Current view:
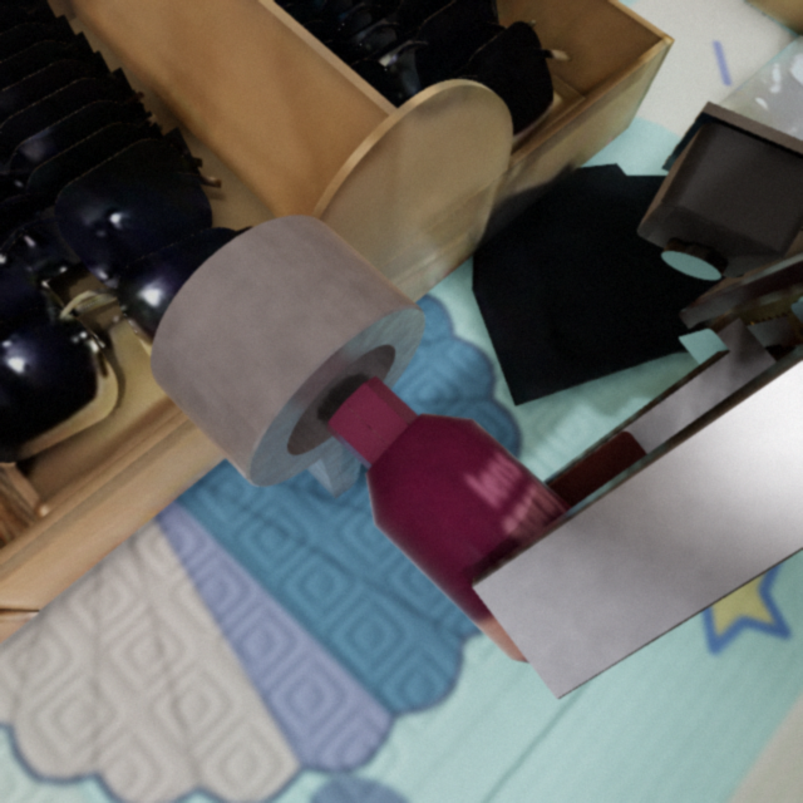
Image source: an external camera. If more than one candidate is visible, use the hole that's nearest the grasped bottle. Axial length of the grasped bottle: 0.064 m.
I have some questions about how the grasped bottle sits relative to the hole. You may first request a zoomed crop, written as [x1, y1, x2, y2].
[220, 220, 570, 570]
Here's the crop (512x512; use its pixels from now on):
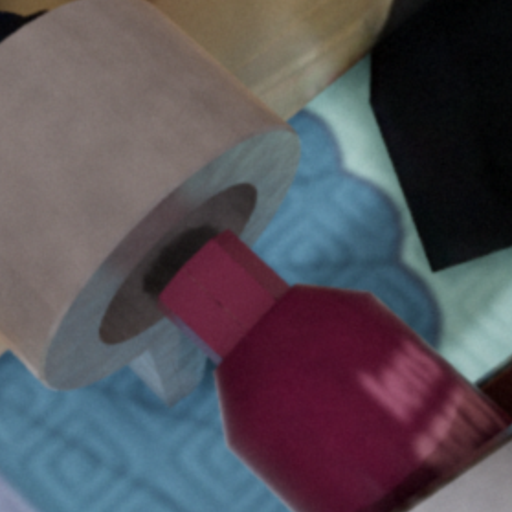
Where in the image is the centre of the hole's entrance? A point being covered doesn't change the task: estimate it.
(181, 265)
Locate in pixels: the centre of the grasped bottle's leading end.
(192, 267)
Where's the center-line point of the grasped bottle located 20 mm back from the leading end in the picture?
(289, 360)
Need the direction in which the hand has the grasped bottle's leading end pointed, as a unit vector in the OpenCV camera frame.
[-0.73, -0.68, 0.08]
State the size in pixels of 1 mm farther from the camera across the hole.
1.8
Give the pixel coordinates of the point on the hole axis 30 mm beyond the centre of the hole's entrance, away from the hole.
(322, 402)
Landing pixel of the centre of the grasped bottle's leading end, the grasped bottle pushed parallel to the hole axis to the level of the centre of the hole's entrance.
(180, 257)
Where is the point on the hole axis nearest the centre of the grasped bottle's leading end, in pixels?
(192, 276)
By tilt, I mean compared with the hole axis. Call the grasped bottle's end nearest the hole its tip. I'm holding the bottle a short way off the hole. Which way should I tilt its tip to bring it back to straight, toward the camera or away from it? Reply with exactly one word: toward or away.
away
